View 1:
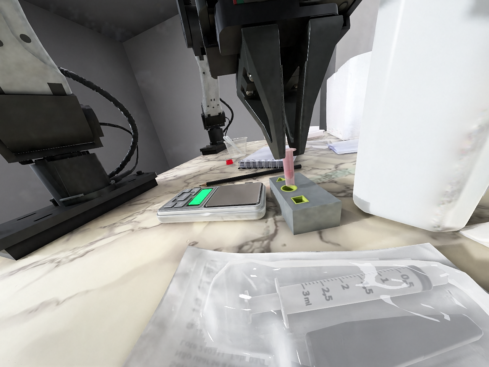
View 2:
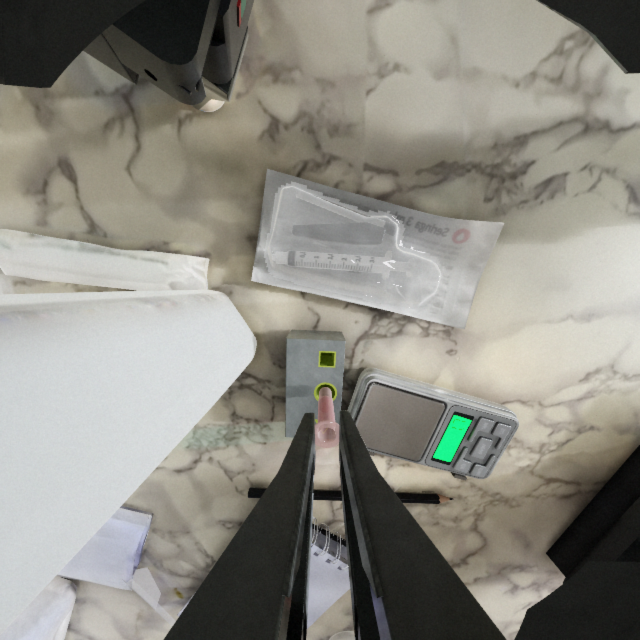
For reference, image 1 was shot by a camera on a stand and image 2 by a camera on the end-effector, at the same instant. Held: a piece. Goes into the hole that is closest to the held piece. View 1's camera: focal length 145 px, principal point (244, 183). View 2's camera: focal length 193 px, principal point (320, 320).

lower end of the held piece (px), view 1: (290, 184)
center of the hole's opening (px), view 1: (288, 187)
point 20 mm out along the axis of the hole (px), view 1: (287, 168)
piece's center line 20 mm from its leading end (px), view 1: (288, 163)
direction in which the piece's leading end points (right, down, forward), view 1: [0.18, 0.93, 0.31]
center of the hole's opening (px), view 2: (325, 393)
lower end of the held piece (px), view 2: (325, 392)
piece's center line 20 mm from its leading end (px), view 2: (326, 415)
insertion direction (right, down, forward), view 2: [0.01, -0.19, 0.98]
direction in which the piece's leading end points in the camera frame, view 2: [0.00, -0.25, 0.97]
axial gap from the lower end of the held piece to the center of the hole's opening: 4.6 mm
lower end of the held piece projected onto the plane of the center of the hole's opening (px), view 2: (325, 388)
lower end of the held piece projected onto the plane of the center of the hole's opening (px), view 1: (290, 189)
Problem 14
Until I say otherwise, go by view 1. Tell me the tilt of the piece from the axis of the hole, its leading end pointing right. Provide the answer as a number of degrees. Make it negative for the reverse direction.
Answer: 2
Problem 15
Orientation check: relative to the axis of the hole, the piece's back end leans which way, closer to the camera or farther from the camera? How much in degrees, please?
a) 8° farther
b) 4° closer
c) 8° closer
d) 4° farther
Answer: d
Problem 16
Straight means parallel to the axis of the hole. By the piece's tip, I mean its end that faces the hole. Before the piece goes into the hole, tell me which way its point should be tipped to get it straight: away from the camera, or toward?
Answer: Away
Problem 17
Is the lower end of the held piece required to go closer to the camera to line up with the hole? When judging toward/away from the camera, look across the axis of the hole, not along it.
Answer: no
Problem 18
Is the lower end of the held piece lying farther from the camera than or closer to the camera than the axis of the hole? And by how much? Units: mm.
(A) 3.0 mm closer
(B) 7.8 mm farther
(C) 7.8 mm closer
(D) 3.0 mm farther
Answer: A
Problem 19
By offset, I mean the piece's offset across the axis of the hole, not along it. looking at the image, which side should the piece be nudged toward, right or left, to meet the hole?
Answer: left
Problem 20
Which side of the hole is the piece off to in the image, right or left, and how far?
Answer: Right, 1.5 mm
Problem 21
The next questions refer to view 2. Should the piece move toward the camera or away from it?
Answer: away
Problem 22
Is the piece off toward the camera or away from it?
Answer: toward
